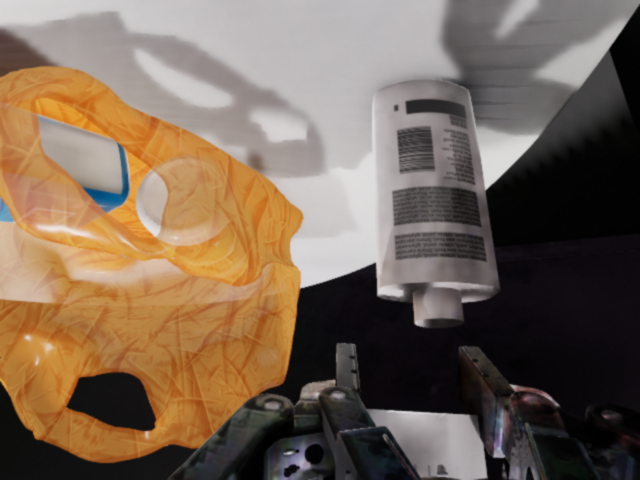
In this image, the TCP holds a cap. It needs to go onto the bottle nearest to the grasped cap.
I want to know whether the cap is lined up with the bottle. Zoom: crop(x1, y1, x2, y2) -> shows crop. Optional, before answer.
crop(290, 260, 510, 480)
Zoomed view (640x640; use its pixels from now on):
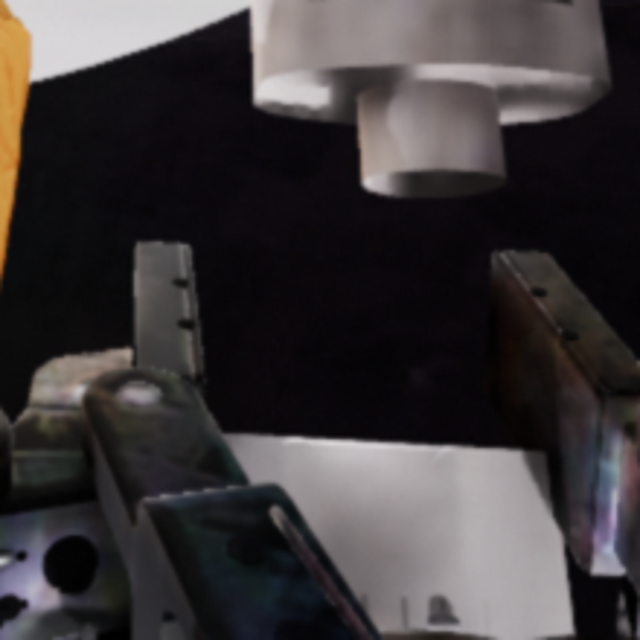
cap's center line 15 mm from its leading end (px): (360, 580)
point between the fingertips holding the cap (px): (333, 311)
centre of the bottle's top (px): (433, 184)
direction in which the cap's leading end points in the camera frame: [0.05, -0.91, 0.42]
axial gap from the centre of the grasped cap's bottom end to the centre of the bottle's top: 3.1 cm
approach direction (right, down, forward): [0.03, -0.92, 0.40]
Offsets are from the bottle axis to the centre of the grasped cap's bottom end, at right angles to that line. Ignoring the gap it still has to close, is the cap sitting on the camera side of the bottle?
No
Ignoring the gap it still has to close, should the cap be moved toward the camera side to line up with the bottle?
Yes
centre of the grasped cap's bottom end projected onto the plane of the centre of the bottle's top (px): (340, 191)
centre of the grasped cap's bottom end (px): (354, 443)
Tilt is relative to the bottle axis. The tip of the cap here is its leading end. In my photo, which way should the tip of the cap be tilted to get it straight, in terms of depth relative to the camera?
Toward the camera
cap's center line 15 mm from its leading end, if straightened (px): (362, 580)
